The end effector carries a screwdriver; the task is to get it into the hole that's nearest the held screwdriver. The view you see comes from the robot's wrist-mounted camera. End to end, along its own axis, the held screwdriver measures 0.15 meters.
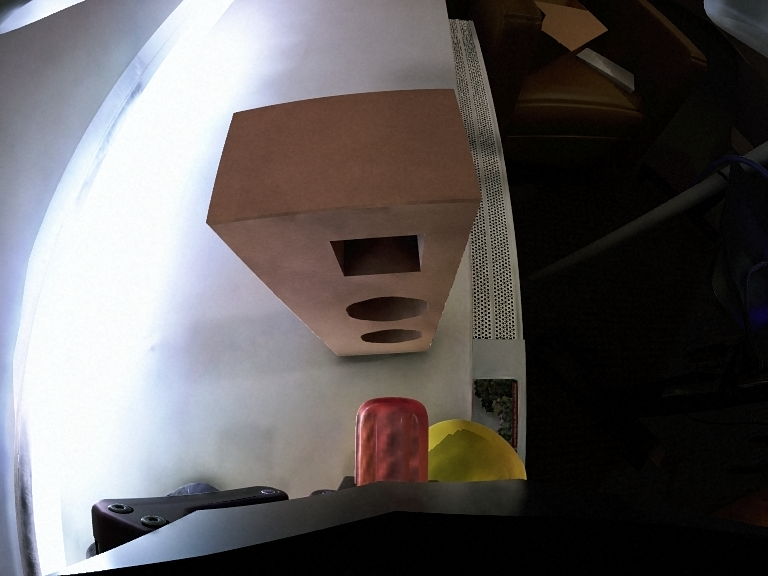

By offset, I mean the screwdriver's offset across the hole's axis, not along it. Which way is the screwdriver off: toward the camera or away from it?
Away from the camera, 6.1 mm.
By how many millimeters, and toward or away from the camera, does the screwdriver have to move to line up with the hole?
6.1 mm toward the camera.
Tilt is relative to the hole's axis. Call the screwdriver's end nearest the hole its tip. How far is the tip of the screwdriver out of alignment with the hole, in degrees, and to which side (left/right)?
3 degrees, right
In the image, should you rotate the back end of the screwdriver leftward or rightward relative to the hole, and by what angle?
Rightward, 3°
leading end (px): (392, 397)
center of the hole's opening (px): (387, 310)
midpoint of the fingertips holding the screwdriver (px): (391, 499)
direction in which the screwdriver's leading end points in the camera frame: [0.01, -0.94, 0.35]
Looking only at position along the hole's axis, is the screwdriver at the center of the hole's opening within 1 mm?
no
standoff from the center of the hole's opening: 3.44 cm
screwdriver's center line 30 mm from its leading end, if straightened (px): (396, 471)
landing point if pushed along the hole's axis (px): (388, 314)
